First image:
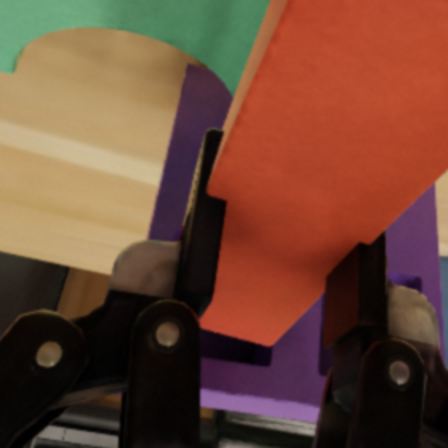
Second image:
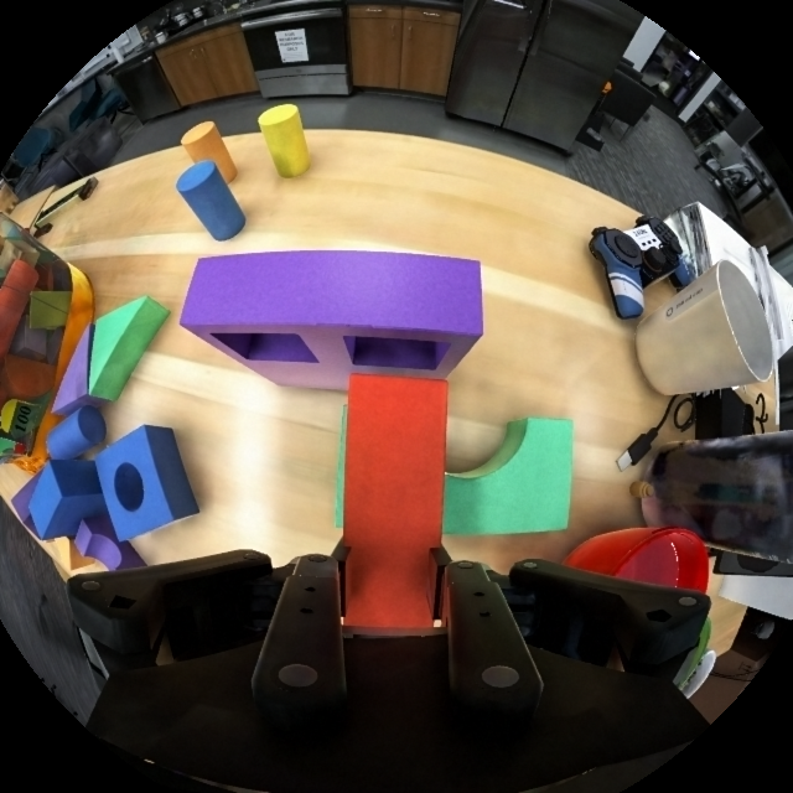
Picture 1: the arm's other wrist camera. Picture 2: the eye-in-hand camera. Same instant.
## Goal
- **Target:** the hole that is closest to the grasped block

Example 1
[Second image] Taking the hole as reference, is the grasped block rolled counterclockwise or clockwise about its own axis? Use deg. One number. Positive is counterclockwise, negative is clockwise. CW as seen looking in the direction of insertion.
-6
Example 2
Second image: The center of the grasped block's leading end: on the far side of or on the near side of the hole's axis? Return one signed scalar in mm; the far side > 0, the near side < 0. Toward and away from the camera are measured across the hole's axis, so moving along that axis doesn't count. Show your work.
The second image: leading end at (393, 384), hole at (395, 355)
The first image: leading end at (230, 276), hole at (221, 295)
Let g be the gap along the axis, d the offset away from the second image's camera, and s the offset to the right in the second image
s ≈ 0.0 mm
In the second image it looks 12.2 mm out along the axis: 0.96 g + 0.29 d = 12.2
In the first image it looks 6.6 mm out along the axis: 0.34 g + 0.83 d - 0.44 s = 6.6
Solving: g = 11.8 mm, d = 3.1 mm
Answer: 3.1
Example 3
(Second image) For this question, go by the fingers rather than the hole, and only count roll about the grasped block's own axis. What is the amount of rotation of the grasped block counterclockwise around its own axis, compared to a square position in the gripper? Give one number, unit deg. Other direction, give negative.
-6
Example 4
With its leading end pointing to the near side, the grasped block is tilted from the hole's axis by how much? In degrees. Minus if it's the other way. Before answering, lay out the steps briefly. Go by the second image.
If it were straight, the grasped block would be seen about 79° from end-on
It's seen about 80° from end-on
Its back end leans 80 - 79 = 1° to the far side, so its leading end points to the near side
Answer: 1
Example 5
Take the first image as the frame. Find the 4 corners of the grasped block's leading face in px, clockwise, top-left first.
(192, 209), (292, 239), (271, 349), (158, 317)
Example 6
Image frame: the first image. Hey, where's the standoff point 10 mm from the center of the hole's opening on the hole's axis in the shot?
(228, 287)
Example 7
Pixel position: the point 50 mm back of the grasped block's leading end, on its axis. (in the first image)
(269, 213)
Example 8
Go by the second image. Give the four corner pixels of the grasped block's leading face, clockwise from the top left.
(348, 371), (449, 379), (426, 393), (350, 388)
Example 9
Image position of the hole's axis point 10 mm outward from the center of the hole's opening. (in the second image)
(393, 378)
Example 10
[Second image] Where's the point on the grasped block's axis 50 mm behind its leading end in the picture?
(387, 503)
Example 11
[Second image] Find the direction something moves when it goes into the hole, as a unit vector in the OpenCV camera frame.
[0.06, -0.99, 0.16]
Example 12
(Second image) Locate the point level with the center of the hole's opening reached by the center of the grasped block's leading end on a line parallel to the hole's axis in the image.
(395, 357)
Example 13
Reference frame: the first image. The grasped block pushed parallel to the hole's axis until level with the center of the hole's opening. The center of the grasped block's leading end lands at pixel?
(223, 286)
